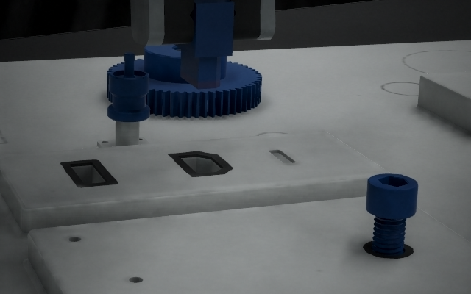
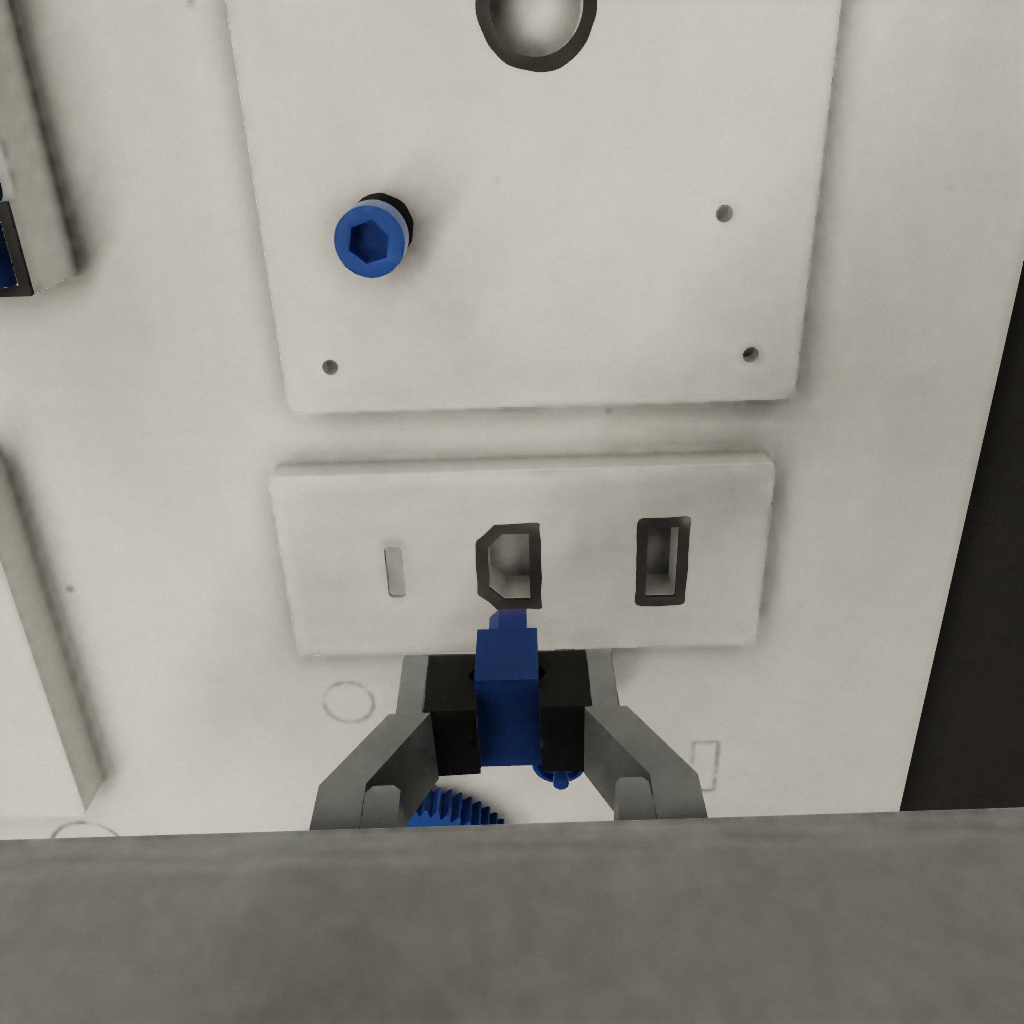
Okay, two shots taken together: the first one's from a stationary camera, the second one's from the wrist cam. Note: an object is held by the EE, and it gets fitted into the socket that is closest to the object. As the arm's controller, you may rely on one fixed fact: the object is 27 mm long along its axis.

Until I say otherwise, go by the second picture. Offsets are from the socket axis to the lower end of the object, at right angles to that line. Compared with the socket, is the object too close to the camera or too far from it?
Too far
